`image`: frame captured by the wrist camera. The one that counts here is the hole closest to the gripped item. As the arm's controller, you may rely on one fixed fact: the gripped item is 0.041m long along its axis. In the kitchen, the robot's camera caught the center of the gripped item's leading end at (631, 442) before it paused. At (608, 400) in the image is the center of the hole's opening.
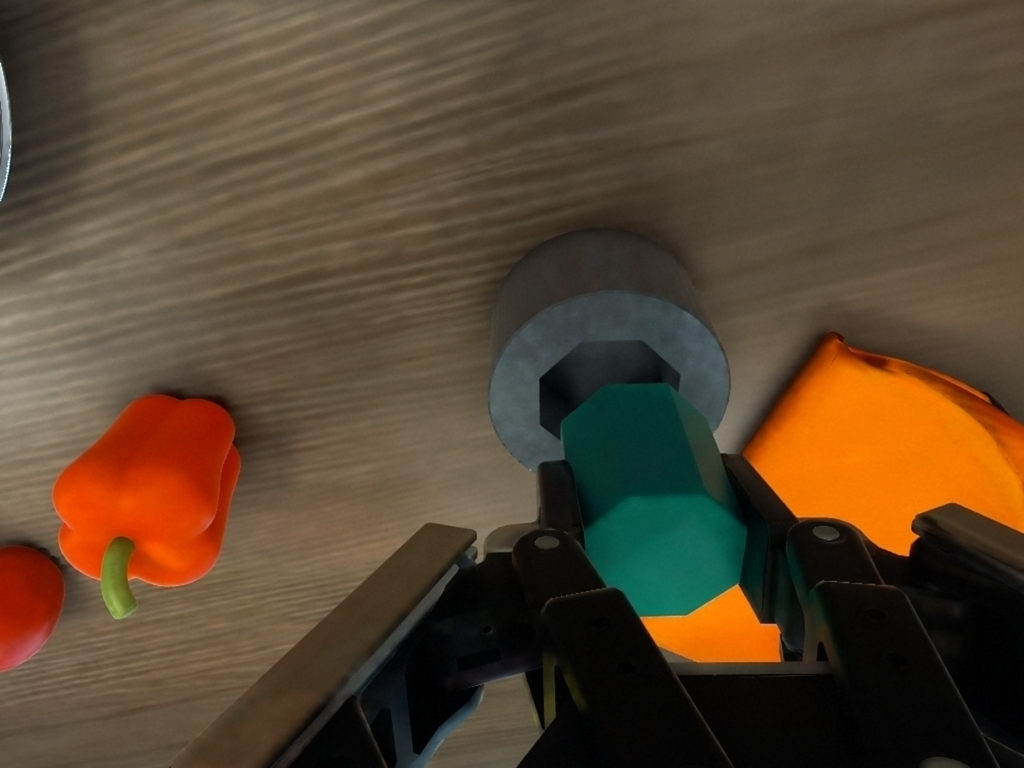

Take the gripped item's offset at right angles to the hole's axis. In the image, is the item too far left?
No
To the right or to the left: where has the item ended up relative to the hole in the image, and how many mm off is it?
To the right, 3.6 mm
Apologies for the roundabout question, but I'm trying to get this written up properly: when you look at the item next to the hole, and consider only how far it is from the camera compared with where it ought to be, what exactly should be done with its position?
Move it closer to the camera
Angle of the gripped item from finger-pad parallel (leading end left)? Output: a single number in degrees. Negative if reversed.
0
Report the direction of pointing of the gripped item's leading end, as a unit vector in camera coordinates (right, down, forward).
[-0.01, -0.54, 0.84]
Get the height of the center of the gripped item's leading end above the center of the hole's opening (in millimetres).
13.7
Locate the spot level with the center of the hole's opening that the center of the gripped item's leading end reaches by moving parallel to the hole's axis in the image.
(624, 411)
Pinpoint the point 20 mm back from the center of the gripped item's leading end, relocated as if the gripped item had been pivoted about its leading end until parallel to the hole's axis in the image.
(643, 495)
